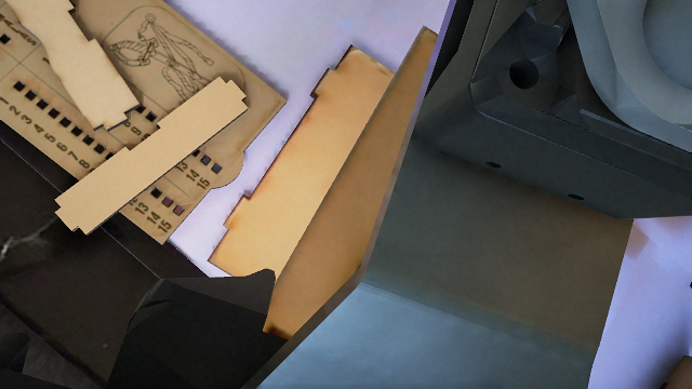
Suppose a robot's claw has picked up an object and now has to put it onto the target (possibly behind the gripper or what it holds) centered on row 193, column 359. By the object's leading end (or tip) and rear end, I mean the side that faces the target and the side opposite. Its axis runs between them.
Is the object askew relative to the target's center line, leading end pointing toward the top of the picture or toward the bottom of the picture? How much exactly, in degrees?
5 deg down
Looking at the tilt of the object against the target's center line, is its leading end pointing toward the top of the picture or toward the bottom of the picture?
Down
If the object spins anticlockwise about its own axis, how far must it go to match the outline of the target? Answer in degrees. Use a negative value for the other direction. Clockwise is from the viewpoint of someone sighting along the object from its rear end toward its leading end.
-1
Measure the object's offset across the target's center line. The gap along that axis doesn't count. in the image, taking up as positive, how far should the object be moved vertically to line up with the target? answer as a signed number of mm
+9 mm
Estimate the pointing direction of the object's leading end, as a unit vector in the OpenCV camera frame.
[-0.23, 0.28, 0.93]
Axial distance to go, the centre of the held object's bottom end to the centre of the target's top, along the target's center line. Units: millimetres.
59 mm
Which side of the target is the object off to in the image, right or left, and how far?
Left, 10 mm
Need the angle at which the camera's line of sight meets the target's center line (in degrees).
18
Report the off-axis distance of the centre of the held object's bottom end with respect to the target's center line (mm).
14
